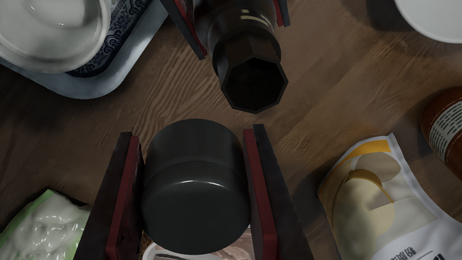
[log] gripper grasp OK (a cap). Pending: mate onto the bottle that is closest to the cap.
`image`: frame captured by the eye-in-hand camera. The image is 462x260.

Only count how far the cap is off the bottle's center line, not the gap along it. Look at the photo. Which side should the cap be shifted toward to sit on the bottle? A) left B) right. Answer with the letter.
B

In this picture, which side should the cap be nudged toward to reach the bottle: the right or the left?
It should be nudged toward the right.

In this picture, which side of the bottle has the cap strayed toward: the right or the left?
It has strayed toward the left.

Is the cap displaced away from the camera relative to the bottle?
Yes

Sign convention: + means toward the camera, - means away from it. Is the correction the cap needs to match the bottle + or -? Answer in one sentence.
The correction is +.

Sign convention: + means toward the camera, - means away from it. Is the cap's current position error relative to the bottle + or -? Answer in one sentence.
The error is -.
